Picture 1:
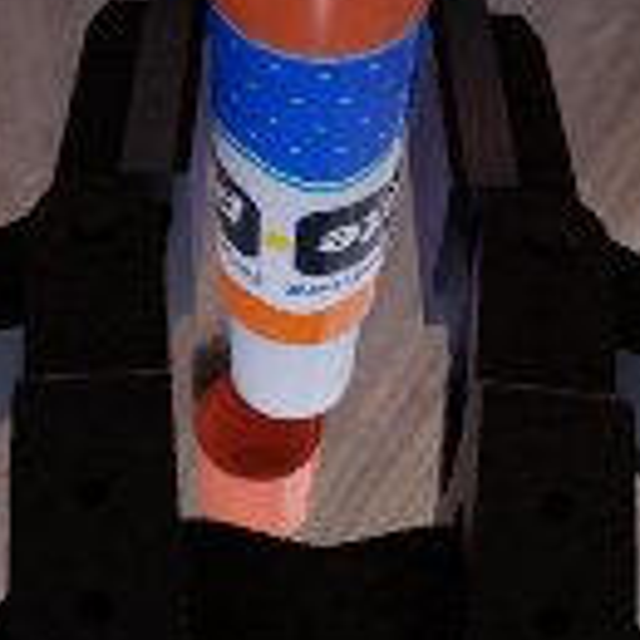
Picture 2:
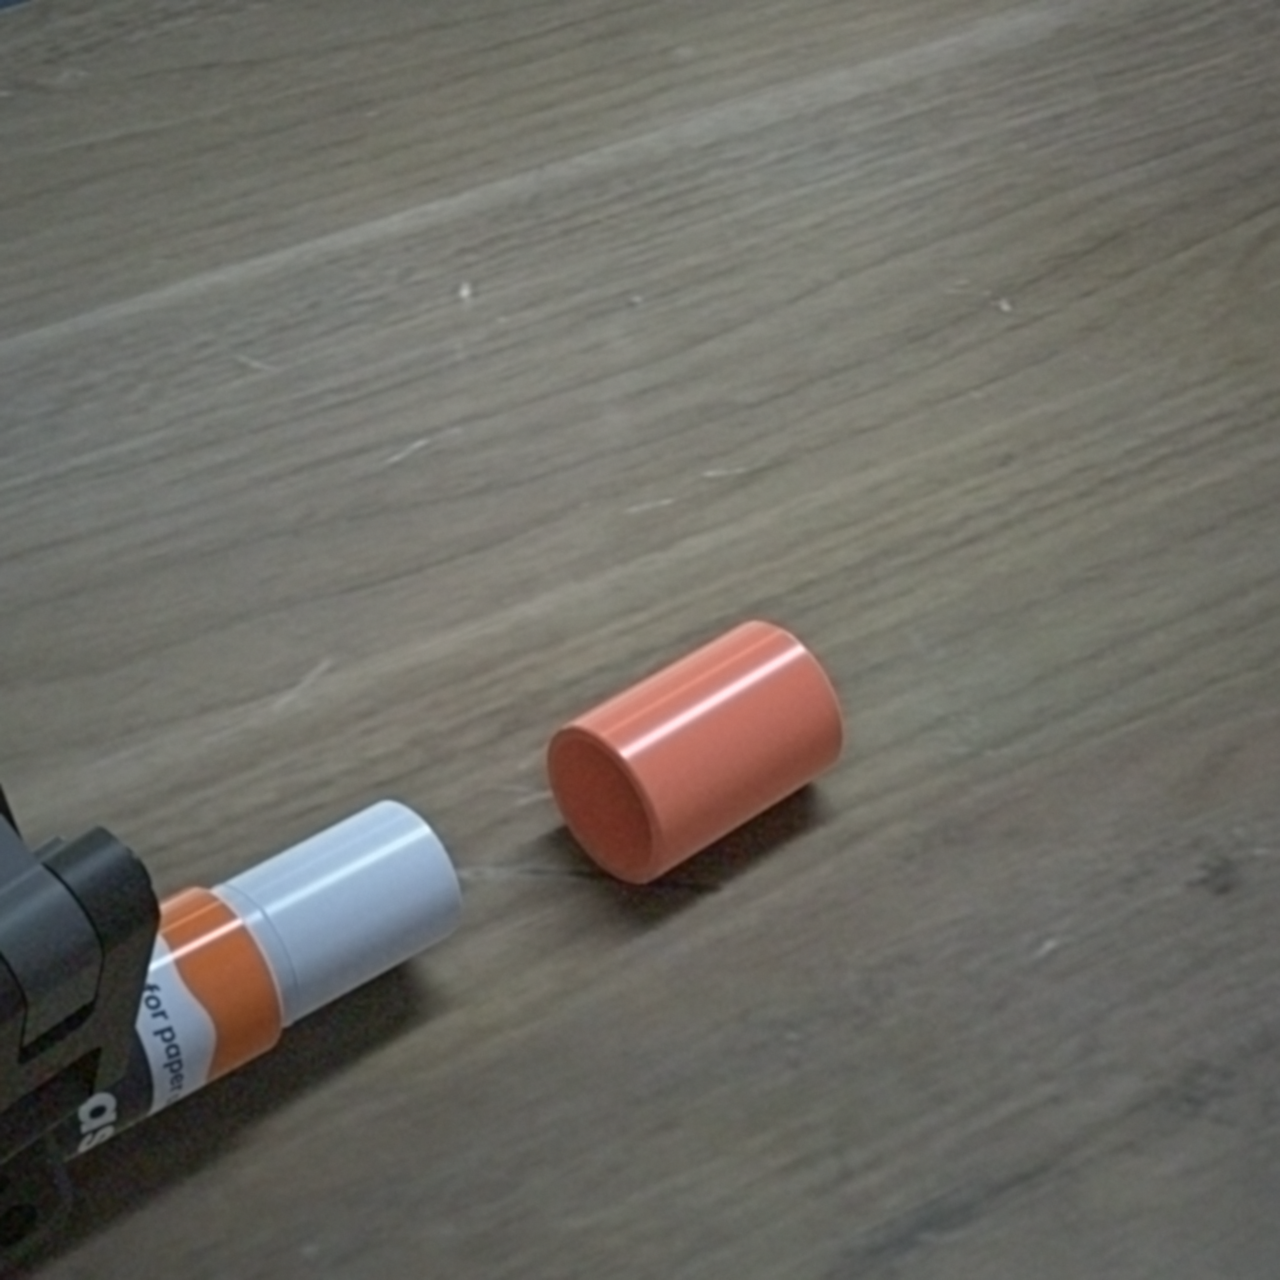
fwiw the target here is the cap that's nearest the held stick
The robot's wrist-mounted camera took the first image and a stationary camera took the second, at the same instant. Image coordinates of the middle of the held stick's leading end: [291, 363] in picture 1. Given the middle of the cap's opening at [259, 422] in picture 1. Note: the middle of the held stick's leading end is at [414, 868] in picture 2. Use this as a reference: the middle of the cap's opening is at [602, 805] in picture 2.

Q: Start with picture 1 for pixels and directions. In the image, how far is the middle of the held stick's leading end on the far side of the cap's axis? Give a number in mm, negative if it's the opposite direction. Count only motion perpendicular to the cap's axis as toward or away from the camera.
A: -2.6

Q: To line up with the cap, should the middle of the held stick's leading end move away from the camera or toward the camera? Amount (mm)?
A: 2.6 mm away

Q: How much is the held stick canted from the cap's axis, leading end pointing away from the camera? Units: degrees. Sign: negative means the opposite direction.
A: 3
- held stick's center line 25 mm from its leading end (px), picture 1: [296, 295]
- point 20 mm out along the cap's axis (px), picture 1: [260, 374]
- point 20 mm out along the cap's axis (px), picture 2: [493, 870]
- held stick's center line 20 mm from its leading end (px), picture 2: [298, 930]
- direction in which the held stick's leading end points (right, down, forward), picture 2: [0.75, -0.38, 0.54]
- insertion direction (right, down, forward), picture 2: [0.75, -0.43, 0.50]
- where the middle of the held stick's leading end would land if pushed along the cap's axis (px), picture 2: [578, 772]
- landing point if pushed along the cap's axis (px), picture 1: [286, 436]
